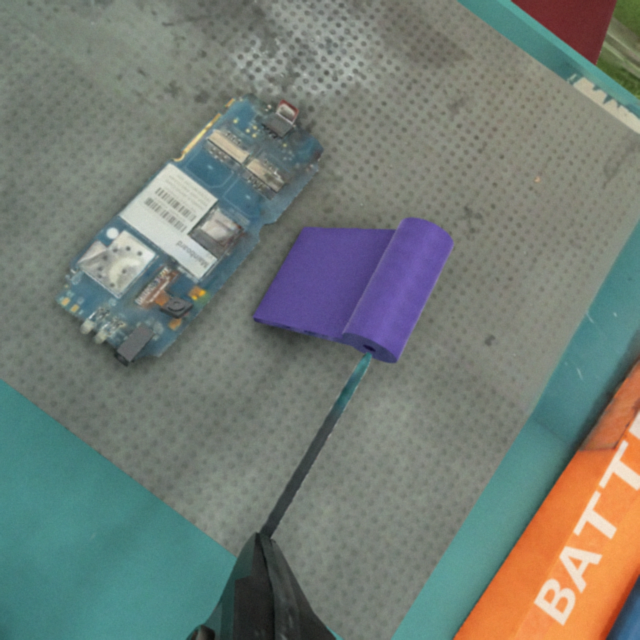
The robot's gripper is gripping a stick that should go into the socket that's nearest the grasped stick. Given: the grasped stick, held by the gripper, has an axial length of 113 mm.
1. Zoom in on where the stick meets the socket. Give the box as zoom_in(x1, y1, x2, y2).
zoom_in(280, 310, 400, 430)
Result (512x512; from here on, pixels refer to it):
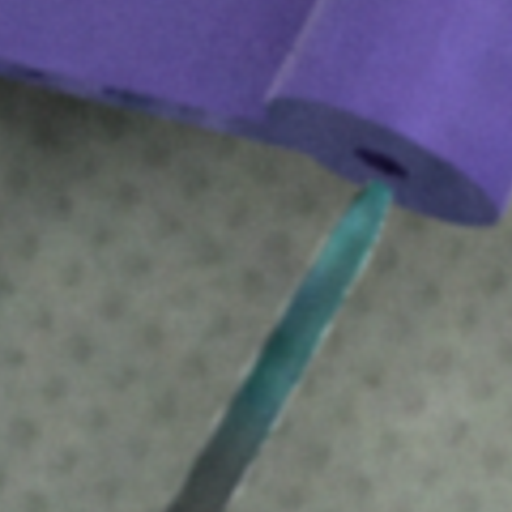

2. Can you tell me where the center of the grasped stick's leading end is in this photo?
(381, 186)

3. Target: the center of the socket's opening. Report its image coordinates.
(381, 163)

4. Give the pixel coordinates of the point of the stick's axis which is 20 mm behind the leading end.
(245, 422)

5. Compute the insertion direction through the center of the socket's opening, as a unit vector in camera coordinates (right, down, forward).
[0.46, -0.85, 0.26]

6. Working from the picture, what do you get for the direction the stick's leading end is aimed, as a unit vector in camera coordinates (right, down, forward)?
[0.50, -0.80, 0.33]

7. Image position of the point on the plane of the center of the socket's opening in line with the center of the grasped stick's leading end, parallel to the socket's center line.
(396, 156)

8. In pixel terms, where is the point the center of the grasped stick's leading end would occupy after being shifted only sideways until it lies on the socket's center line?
(366, 193)

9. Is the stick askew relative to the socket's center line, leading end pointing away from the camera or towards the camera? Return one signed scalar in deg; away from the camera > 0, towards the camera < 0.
+5

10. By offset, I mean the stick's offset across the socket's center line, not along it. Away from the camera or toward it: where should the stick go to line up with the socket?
Away from it

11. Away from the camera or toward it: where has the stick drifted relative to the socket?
Toward it
